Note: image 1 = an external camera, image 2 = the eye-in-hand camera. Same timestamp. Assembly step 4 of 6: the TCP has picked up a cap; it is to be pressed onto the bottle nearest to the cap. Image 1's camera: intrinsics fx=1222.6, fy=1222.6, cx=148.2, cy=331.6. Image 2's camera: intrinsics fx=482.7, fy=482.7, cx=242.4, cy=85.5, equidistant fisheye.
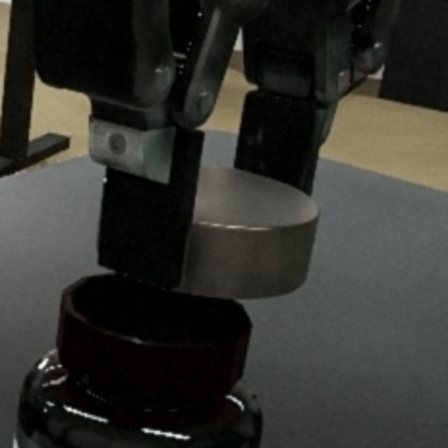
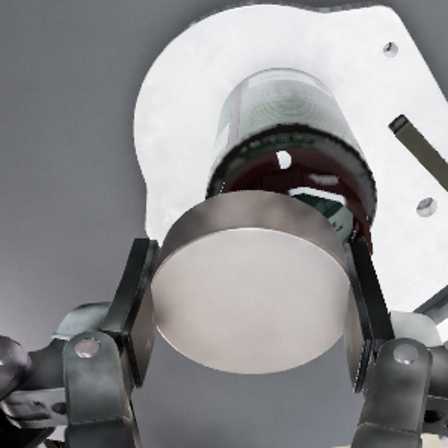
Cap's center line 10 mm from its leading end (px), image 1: x=207, y=222
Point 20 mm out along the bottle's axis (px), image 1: x=168, y=232
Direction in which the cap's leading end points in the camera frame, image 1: [-0.13, 0.91, 0.38]
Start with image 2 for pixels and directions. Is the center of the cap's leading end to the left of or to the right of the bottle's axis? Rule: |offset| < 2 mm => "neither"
Left
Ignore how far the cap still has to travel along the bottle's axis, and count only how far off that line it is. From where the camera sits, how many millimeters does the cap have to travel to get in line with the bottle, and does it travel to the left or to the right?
14.1 mm, to the right
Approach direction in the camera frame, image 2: [0.02, -0.29, 0.96]
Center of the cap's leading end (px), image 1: x=201, y=259
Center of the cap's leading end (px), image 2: x=252, y=269
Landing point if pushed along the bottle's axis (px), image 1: x=195, y=296
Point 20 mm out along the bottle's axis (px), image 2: x=303, y=295
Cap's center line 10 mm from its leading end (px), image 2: x=252, y=292
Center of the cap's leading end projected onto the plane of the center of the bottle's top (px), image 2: x=252, y=249
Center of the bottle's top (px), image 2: x=298, y=253
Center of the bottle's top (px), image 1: x=157, y=307
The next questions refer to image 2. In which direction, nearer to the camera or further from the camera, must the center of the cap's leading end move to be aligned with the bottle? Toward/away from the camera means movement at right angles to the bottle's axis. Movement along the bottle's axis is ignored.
Further
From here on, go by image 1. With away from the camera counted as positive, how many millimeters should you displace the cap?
-11.2 mm
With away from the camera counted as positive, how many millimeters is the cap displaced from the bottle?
11.2 mm
